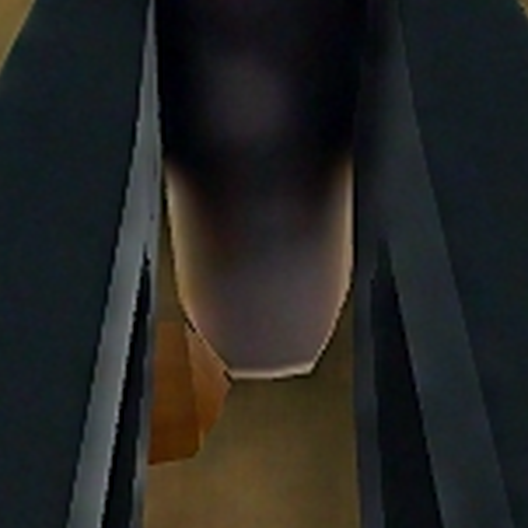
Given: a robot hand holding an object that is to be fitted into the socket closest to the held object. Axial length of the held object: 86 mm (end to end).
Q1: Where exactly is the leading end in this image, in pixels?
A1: [265, 320]
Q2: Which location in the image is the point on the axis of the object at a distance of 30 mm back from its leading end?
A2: [260, 32]
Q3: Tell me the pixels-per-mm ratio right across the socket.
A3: 14.8
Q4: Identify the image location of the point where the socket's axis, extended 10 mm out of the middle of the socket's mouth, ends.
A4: [137, 325]
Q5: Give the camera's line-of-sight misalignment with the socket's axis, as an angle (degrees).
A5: 24.1 deg
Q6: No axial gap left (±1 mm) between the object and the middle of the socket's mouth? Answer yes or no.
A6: no
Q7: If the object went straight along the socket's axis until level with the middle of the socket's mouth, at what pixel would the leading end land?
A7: [267, 394]
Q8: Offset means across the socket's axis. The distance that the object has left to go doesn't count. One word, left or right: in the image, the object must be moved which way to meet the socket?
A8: left
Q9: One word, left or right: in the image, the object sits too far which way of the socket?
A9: right
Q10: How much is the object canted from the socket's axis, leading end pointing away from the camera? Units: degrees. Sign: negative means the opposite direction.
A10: 0.3
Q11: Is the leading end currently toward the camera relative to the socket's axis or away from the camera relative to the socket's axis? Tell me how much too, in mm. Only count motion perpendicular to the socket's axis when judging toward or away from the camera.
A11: toward, 1.2 mm
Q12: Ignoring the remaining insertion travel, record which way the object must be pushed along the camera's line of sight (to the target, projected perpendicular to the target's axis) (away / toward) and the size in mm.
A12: Away, 1.2 mm
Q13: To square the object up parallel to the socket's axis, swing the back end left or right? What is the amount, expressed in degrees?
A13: left, 0.5 deg
